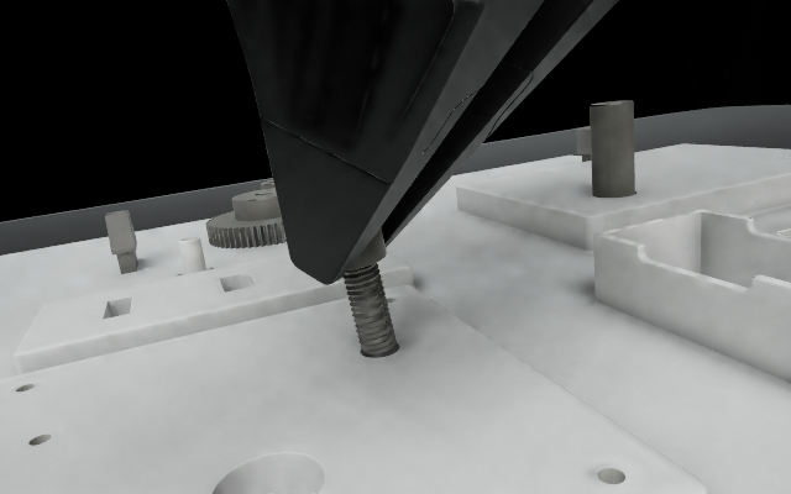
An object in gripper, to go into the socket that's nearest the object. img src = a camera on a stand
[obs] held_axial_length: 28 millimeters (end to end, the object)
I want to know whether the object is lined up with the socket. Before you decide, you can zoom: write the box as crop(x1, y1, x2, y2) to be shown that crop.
crop(300, 230, 480, 410)
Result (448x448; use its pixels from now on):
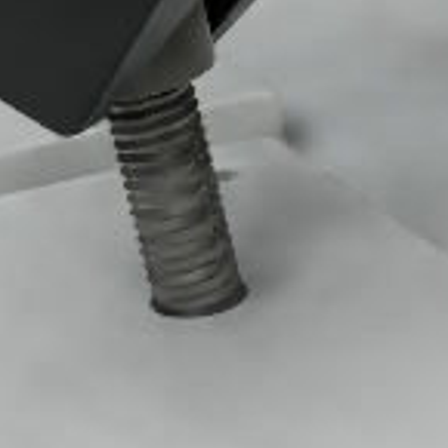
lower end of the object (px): (196, 288)
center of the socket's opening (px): (198, 295)
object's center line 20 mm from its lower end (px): (145, 80)
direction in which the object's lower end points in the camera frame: [0.22, 0.95, 0.25]
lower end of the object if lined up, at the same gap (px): (196, 279)
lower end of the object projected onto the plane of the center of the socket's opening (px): (198, 304)

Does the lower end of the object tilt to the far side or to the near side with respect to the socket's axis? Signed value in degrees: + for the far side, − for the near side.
-1

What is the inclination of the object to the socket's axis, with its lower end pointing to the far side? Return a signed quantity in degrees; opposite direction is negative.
-1

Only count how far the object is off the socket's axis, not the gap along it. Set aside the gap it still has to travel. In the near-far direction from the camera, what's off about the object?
It's too near the camera.

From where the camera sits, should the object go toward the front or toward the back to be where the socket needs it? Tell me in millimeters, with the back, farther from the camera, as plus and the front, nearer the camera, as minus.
+2.0 mm

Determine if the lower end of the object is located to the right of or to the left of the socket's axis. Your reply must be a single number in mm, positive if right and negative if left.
-0.1

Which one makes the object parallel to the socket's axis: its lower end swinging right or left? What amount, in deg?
left, 6 degrees

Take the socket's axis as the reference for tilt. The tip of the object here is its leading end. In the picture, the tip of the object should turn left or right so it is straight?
left
